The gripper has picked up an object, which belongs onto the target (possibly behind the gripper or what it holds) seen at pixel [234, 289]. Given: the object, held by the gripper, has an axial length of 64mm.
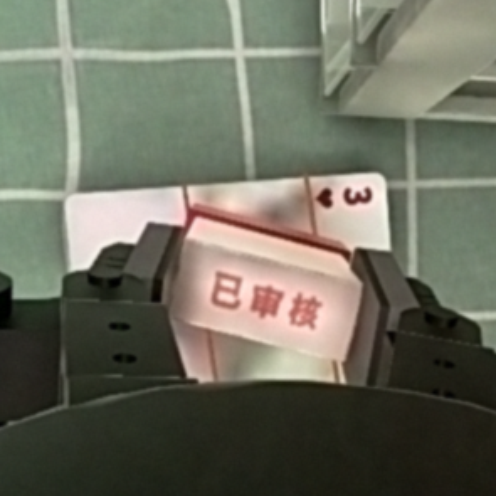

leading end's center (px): (259,257)
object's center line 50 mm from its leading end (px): (264,288)
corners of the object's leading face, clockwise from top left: (193,202), (342,242), (323,310), (175,272)
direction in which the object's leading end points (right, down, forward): [-0.03, -0.19, 0.98]

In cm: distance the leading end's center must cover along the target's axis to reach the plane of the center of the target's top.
Can't tell exactly when looking along the axis: roughly 1.40 to 3.90 cm. A look from the side would help.
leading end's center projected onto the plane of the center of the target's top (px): (256,257)
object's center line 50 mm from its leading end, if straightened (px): (270,255)
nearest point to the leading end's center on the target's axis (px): (235,291)

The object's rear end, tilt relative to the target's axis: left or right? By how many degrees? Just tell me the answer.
left, 1°

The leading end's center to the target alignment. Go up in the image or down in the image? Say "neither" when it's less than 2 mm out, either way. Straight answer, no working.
down

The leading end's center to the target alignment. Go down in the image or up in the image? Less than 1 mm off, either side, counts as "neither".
down

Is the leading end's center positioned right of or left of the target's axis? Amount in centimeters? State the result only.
right, 0.58 cm

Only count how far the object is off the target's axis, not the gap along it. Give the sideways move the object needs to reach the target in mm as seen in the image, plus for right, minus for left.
-5.8 mm

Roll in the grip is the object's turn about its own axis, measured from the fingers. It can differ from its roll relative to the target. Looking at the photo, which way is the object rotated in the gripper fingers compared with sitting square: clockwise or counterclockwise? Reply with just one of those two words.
clockwise

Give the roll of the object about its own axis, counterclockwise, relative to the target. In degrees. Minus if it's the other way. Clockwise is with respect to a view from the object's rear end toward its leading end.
-19

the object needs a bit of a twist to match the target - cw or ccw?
ccw

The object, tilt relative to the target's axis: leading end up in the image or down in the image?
up

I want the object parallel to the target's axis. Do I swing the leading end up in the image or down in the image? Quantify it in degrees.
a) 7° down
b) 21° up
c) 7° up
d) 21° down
a
